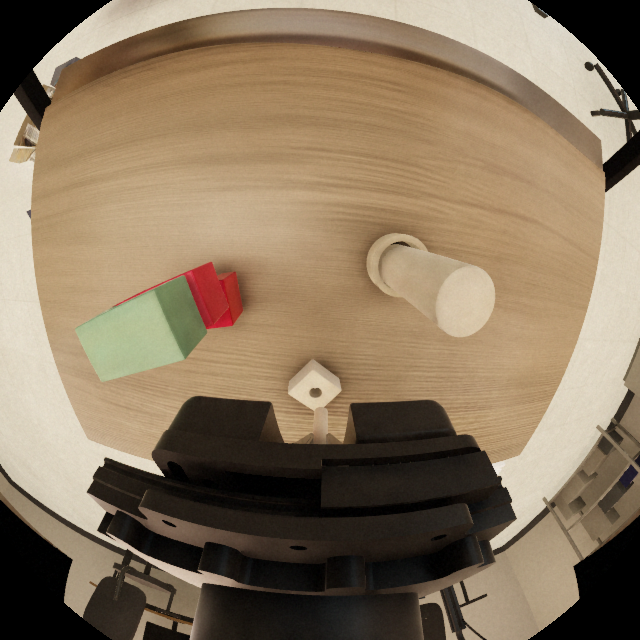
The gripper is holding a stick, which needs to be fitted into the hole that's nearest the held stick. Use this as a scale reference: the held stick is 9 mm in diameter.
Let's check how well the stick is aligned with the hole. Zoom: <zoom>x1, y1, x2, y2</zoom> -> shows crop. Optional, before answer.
<zoom>260, 370, 360, 470</zoom>
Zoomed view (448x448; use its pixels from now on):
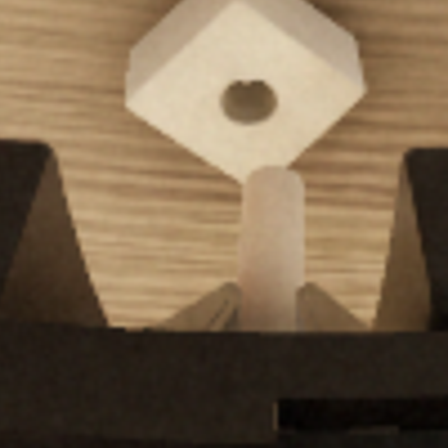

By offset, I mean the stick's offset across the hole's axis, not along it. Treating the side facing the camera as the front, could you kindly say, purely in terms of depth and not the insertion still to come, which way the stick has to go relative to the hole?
Toward the back

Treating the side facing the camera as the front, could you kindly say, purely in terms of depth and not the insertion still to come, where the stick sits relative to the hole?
In front of it

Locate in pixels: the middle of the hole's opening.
(249, 103)

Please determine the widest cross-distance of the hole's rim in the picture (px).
57 px

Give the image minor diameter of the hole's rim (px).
45 px

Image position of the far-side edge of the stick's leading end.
(275, 208)

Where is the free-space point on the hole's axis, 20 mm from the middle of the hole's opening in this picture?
(253, 180)

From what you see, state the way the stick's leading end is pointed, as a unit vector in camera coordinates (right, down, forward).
[0.02, -0.36, 0.93]

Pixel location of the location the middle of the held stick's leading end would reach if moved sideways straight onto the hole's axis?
(254, 197)

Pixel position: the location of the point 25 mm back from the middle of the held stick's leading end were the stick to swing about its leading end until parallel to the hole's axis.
(283, 305)

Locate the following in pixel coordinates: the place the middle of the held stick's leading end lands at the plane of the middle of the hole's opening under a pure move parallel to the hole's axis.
(266, 93)
